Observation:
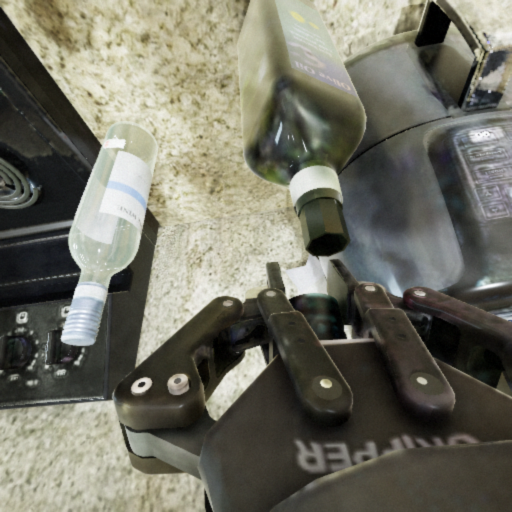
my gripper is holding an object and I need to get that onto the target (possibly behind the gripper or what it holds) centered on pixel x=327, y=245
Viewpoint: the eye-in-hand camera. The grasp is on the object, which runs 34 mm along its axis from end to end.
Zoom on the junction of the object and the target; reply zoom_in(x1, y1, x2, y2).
zoom_in(230, 230, 390, 390)
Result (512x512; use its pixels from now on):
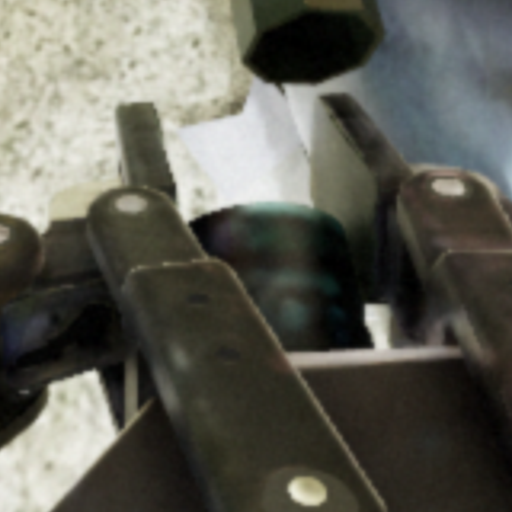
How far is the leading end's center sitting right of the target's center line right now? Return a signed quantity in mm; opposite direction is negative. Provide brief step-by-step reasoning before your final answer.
Leading end at (252, 251), target at (311, 49)
Gap along the axis ≈ 34.7 mm
Pushed straight on, it lands at (224, 77)
Its miss has a component of 91.7 px left
Scale that way ≈ 5.54 px/mm
Offset = 91.7 / 5.54 = 16.6 mm
=> -16.6
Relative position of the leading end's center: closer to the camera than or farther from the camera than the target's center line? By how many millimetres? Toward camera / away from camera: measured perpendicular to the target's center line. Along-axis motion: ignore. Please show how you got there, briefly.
Leading end at (252, 251), target at (311, 49)
Gap along the axis ≈ 34.7 mm
Pushed straight on, it lands at (224, 77)
Its miss has a component of 11.6 px farther from the camera
Scale that way ≈ 2.9 px/mm
Offset = 11.6 / 2.9 = 4.0 mm
=> farther, 4.0 mm
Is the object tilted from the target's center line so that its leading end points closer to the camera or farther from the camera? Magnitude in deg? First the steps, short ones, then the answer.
If it were straight, the object would be seen about 69° from end-on
It's seen about 61° from end-on
Its tail end leans 69 - 61 = 8° closer to the camera, so its leading end points farther from the camera
=> farther, 8°
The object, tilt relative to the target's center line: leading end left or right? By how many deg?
left, 1°
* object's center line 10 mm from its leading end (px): (262, 306)
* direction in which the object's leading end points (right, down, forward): [-0.04, -0.76, 0.65]
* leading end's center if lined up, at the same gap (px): (353, 227)
